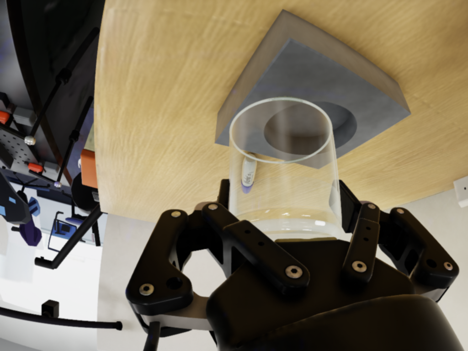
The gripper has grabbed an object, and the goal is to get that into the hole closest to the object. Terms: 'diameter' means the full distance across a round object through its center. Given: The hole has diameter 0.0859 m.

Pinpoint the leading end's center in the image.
x=281, y=134
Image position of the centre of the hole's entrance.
x=311, y=132
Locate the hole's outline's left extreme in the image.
x=264, y=137
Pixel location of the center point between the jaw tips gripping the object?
x=280, y=185
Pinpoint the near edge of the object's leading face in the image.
x=273, y=95
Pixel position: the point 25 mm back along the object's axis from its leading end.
x=283, y=160
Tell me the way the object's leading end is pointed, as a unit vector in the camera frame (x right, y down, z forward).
[0.06, -0.88, 0.47]
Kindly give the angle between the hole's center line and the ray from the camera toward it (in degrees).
57
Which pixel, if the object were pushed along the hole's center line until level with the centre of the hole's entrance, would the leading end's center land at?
x=280, y=120
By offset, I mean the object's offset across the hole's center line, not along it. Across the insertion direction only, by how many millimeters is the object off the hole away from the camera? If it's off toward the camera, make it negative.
-23.4 mm
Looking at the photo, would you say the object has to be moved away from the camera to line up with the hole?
Yes
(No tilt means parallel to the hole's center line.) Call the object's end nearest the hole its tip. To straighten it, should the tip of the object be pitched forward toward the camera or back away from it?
The tip should be pitched forward toward the camera.
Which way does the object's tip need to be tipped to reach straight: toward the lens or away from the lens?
Toward the lens, by 6°.
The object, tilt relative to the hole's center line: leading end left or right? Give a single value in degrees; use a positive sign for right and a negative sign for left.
-1
